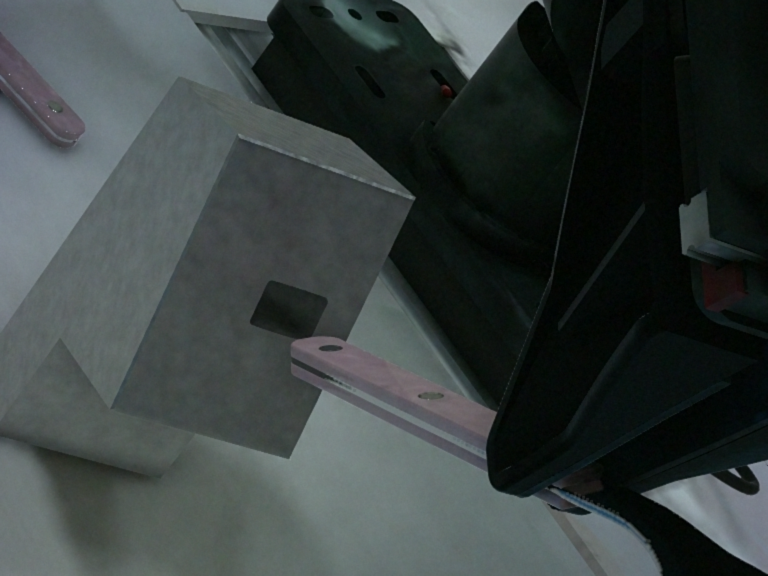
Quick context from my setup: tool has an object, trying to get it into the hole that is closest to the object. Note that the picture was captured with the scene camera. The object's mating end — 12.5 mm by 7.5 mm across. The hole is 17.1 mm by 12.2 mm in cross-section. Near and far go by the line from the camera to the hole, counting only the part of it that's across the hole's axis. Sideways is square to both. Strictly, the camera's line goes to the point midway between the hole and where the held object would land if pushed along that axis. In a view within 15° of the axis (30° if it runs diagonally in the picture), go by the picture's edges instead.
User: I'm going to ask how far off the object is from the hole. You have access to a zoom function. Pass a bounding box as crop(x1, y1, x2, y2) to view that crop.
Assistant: crop(150, 220, 420, 490)
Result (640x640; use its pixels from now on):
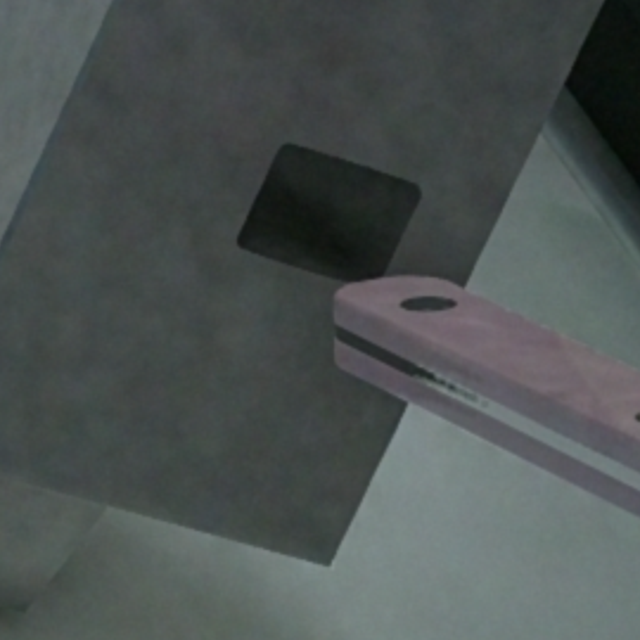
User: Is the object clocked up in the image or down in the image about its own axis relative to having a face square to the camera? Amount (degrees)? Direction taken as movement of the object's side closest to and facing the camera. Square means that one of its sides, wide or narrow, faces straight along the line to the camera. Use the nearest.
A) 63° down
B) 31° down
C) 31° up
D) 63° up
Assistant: B
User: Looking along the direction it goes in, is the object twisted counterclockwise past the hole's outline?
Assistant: Yes.
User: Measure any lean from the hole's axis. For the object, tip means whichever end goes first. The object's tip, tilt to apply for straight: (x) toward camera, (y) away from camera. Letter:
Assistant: x
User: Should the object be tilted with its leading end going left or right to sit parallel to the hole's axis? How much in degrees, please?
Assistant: right, 11°
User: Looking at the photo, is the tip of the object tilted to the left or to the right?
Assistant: To the left.
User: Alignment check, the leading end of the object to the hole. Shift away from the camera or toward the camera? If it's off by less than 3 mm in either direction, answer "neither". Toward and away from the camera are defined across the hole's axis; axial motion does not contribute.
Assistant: neither
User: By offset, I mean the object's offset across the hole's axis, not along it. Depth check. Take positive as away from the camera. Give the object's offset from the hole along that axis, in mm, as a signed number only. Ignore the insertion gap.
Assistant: +1.4
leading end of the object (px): [372, 313]
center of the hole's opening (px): [329, 216]
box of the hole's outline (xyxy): [232, 139, 426, 292]
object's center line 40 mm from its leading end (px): [571, 411]
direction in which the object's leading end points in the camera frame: [-0.48, -0.20, 0.85]
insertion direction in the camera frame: [-0.40, -0.39, 0.83]
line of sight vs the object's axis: 30°
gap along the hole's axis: 15.9 mm
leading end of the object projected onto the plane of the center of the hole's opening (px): [313, 247]
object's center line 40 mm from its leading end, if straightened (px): [534, 495]
